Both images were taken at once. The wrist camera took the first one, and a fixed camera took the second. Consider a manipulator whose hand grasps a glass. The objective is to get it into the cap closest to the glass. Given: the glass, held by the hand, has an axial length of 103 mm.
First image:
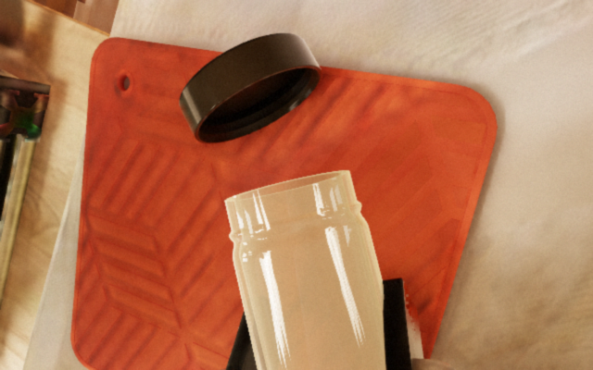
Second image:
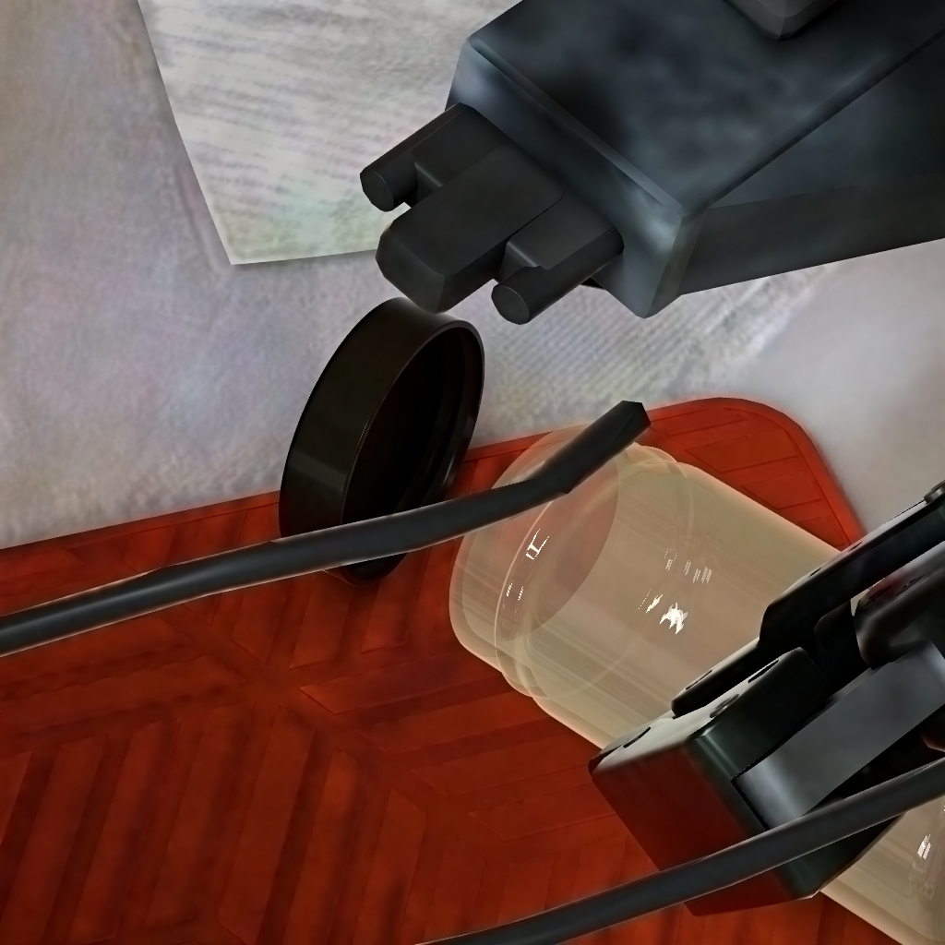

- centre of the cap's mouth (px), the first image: (260, 108)
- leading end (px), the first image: (287, 186)
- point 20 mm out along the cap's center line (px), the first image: (287, 158)
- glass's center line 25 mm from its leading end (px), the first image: (304, 256)
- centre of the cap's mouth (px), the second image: (413, 454)
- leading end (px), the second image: (541, 540)
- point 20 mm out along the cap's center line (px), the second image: (513, 498)
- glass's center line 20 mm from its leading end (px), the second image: (628, 594)
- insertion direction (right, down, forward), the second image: [-0.86, -0.38, 0.34]
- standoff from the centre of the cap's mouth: 28.4 mm
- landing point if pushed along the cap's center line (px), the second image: (397, 476)
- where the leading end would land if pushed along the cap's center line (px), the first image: (250, 117)
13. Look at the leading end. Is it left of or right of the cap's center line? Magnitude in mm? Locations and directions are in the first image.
4.5 mm left
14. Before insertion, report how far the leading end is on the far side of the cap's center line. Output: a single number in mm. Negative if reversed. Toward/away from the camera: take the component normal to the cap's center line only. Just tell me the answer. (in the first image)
+2.8
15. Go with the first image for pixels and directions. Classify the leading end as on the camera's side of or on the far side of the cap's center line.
far side
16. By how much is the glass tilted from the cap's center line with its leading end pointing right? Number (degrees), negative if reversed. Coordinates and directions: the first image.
+15
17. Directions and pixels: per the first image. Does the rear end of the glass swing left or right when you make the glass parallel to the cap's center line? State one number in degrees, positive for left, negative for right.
-15
